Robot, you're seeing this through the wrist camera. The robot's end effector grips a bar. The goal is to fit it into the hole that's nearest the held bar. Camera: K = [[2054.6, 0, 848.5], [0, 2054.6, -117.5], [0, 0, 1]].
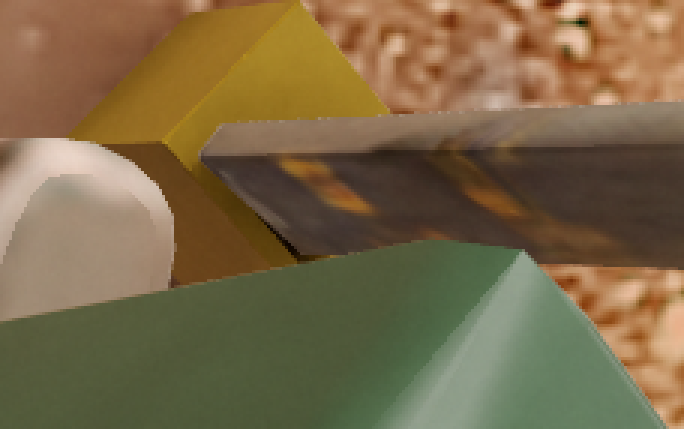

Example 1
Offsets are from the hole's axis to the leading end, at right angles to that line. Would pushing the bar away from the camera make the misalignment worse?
No
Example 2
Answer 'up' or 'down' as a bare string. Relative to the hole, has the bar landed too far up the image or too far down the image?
up
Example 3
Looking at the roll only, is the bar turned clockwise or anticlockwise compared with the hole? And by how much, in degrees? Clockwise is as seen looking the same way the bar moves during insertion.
Anticlockwise, 6°
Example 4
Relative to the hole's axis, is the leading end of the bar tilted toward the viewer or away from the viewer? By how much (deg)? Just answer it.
Away, 1°
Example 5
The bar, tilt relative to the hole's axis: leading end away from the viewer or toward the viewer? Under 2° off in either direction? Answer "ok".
ok
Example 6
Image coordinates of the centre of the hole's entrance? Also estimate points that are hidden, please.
(278, 201)
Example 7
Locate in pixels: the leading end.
(266, 189)
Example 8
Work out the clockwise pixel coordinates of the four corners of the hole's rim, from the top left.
(245, 124), (343, 239), (311, 277), (210, 161)
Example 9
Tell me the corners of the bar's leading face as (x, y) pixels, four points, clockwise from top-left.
(225, 119), (333, 220), (306, 257), (195, 156)
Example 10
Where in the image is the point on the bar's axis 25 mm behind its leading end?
(368, 189)
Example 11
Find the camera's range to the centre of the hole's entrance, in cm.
28.6 cm
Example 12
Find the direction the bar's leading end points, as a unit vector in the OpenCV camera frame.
[-0.70, 0.11, 0.70]
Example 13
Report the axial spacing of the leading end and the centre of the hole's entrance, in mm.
1.8 mm
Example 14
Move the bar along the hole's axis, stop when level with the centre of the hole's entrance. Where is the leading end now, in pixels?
(259, 189)
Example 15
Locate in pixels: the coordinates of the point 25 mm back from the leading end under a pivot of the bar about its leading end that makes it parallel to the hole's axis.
(373, 188)
